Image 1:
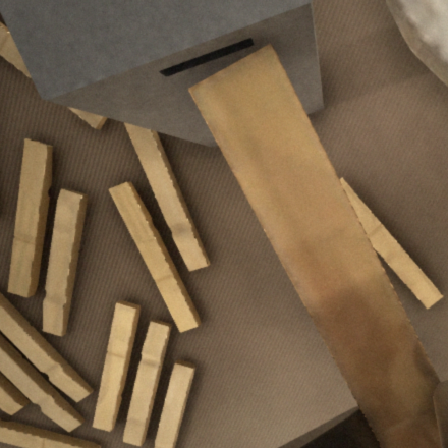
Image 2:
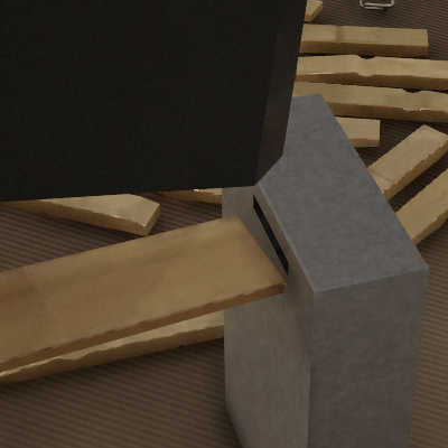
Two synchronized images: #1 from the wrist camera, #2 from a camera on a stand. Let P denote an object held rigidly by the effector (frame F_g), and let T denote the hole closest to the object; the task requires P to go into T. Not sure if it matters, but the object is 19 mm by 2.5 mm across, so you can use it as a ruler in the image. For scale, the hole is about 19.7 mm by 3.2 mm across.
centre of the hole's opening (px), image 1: (207, 58)
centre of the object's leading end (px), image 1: (231, 68)
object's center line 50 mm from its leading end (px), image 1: (342, 283)
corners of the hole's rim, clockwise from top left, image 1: (157, 71), (251, 37), (255, 44), (166, 77)
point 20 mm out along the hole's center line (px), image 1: (243, 157)
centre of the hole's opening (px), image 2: (270, 234)
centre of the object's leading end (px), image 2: (259, 252)
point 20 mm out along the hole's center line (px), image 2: (156, 256)
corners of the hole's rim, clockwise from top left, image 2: (253, 193), (288, 262), (288, 276), (253, 207)
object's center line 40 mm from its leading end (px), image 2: (30, 312)
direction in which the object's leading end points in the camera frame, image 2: [0.83, -0.24, 0.51]
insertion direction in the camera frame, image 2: [0.92, -0.19, 0.35]
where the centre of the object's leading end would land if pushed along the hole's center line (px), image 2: (277, 249)
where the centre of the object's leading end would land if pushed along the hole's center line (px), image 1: (225, 52)
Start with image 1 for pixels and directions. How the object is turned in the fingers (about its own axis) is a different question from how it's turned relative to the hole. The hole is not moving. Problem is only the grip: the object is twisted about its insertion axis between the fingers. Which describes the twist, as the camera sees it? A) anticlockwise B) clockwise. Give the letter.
B
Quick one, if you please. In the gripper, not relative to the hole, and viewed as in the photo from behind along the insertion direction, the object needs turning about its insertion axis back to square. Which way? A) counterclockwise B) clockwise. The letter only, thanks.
A
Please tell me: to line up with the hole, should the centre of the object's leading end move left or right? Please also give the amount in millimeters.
left, 3.8 mm
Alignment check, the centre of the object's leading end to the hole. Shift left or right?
left
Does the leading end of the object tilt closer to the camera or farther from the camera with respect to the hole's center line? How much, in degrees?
farther, 6.4°
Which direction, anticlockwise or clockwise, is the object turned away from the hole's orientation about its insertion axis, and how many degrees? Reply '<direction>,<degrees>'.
clockwise,2.7
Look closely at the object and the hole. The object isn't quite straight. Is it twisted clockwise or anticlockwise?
clockwise
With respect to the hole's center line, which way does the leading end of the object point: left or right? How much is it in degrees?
left, 8.3°
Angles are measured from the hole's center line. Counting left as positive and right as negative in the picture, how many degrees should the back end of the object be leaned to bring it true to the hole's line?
8.3°
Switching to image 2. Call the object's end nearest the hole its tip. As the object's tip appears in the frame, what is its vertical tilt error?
Tip tilted up
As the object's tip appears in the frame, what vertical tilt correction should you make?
Tip tilted down
